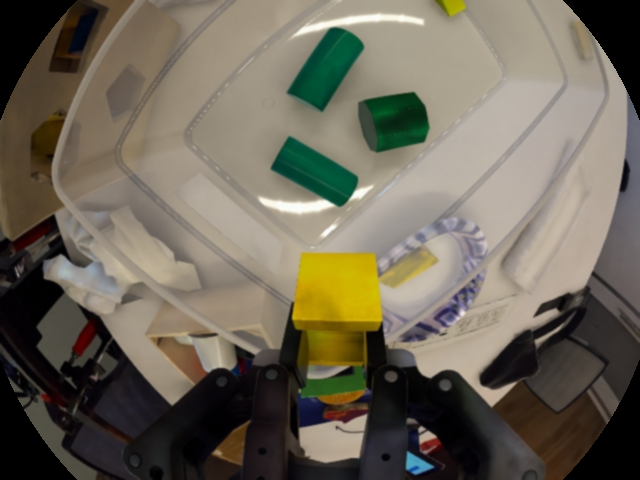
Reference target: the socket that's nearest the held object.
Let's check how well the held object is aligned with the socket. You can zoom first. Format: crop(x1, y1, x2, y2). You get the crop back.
crop(230, 240, 400, 410)
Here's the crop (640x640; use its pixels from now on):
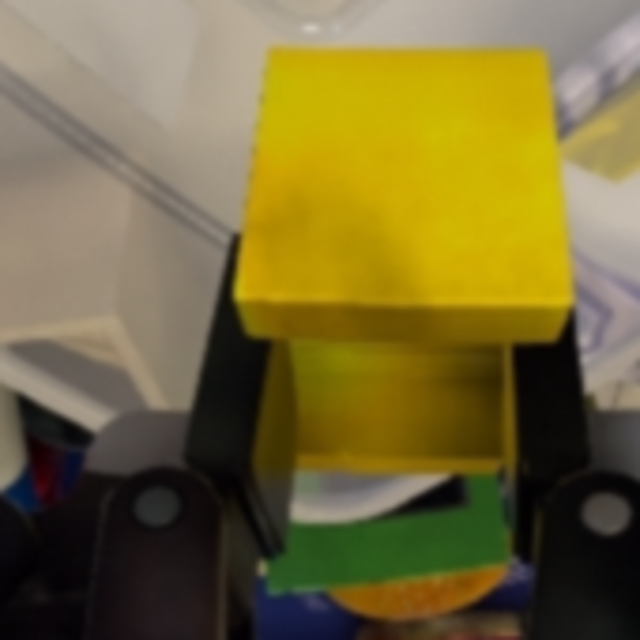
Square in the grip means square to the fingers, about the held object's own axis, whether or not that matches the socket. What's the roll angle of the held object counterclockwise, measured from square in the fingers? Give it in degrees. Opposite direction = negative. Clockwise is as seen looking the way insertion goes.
0
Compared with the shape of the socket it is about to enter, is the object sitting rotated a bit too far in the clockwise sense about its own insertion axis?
Yes
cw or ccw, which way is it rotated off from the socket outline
cw
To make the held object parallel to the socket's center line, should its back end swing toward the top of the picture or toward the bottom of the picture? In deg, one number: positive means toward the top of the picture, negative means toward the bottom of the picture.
-12
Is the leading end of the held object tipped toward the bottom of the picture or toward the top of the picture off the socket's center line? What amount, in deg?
down, 12°
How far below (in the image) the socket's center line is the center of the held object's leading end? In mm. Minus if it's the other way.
-4
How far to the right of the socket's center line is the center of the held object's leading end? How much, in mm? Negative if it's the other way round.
1
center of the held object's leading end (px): (397, 381)
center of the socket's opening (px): (389, 447)
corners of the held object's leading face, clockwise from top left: (306, 291), (493, 294), (498, 475), (291, 470)
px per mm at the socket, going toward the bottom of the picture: 4.2
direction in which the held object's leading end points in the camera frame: [0.04, 0.71, 0.71]
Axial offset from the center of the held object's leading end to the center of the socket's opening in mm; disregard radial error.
Can't tell exactly from nearly end-on: about 73 to 95 mm. A side view would help.
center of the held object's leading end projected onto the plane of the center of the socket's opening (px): (391, 429)
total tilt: 12°
